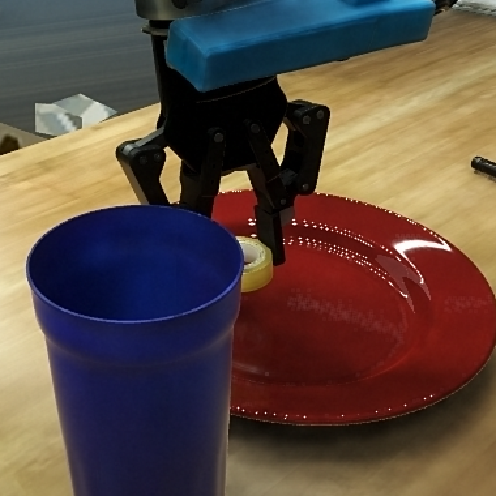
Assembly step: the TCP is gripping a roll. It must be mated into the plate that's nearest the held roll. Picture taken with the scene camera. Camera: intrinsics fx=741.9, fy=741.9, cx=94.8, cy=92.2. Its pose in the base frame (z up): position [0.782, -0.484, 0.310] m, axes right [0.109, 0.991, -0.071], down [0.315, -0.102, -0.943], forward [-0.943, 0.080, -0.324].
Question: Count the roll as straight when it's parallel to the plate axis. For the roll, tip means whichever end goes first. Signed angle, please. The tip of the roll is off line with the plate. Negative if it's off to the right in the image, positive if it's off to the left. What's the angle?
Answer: -3°
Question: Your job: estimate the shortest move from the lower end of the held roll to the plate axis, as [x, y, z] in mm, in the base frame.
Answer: [-0.4, 28.8, 0.0]
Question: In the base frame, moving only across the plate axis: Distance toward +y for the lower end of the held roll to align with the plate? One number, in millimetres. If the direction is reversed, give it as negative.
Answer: 28.8
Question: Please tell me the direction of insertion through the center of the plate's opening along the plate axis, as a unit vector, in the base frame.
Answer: [0.00, 0.00, -1.00]
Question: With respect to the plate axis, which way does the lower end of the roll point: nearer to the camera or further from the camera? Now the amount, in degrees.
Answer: Further, 1°
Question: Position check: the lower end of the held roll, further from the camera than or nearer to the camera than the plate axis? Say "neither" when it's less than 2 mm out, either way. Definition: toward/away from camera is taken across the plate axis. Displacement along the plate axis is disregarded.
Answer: Nearer
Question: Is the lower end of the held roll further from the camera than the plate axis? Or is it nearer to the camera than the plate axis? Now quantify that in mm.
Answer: Nearer, 9.3 mm
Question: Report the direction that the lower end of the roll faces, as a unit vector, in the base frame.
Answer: [0.00, 0.06, -1.00]
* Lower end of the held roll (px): (238, 273)
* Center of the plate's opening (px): (280, 284)
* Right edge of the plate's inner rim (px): (441, 293)
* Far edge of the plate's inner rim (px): (276, 212)
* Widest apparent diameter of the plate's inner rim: 315 px
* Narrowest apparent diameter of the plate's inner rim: 175 px
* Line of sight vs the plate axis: 57°
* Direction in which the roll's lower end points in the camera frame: [0.13, 0.94, 0.32]
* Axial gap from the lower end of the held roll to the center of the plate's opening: 13.5 mm
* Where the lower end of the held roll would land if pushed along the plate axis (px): (238, 290)
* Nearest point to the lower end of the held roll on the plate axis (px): (280, 267)
